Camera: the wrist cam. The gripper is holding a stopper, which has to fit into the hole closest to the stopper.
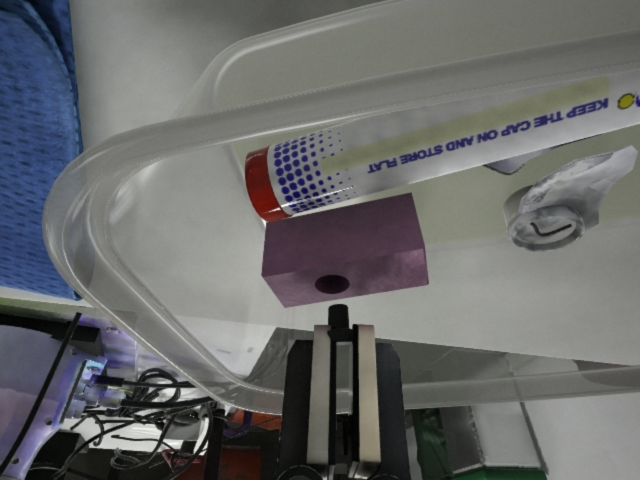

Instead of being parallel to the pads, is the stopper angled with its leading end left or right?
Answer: Left

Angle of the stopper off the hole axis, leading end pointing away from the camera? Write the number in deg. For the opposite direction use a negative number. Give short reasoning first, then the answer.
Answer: If it were straight, the stopper would be seen about 61° from end-on
It's seen about 77° from end-on
Its back end leans 77 - 61 = 16° away from the camera, so its leading end points towards the camera
Answer: -16

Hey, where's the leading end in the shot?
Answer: (338, 305)

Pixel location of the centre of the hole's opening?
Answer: (332, 284)

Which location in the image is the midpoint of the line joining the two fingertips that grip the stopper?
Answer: (342, 336)

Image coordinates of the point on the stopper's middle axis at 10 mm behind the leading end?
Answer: (339, 339)

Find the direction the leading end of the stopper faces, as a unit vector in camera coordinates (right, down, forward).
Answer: [-0.01, -0.92, 0.39]

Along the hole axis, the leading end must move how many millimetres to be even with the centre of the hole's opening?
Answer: 7.4 mm

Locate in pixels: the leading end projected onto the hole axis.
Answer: (333, 305)

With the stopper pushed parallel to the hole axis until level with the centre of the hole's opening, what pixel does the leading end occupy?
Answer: (336, 284)
